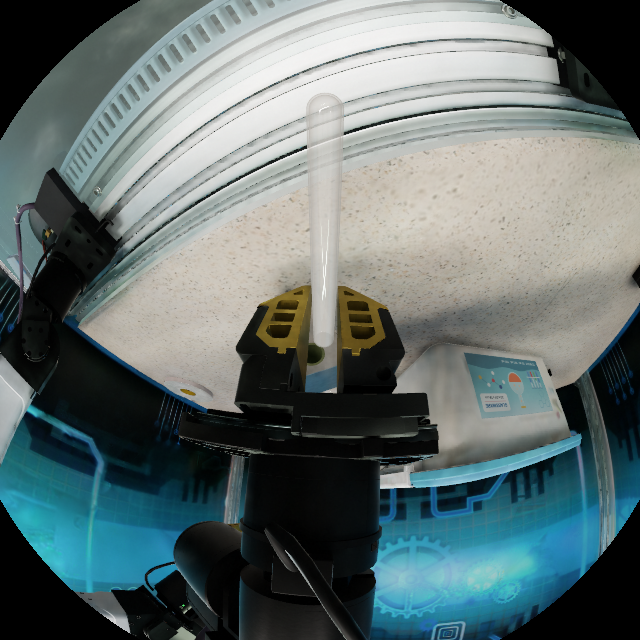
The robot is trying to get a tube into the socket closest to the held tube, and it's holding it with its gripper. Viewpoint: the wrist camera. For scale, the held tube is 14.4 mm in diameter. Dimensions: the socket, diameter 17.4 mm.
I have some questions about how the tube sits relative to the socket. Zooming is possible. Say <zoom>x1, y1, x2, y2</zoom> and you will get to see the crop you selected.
<zoom>240, 280, 340, 380</zoom>
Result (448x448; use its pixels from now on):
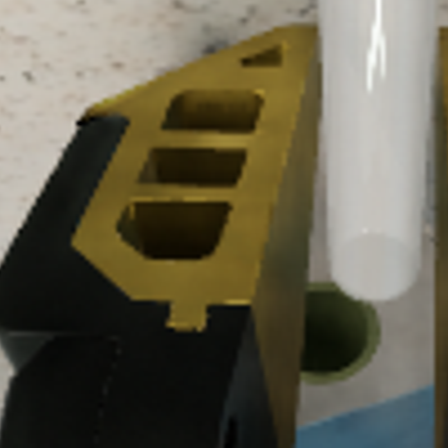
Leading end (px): [374, 265]
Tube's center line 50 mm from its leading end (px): [377, 36]
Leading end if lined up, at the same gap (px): [316, 265]
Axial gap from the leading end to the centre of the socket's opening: 21.6 mm
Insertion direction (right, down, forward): [0.01, 0.61, 0.80]
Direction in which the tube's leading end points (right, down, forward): [0.00, 0.65, 0.76]
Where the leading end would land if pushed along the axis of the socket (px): [374, 331]
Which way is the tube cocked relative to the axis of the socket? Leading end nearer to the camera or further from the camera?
Nearer
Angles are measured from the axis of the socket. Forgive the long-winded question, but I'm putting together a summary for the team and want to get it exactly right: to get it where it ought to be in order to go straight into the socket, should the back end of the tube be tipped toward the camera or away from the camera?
Toward
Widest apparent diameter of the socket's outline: 98 px
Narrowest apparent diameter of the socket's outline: 84 px
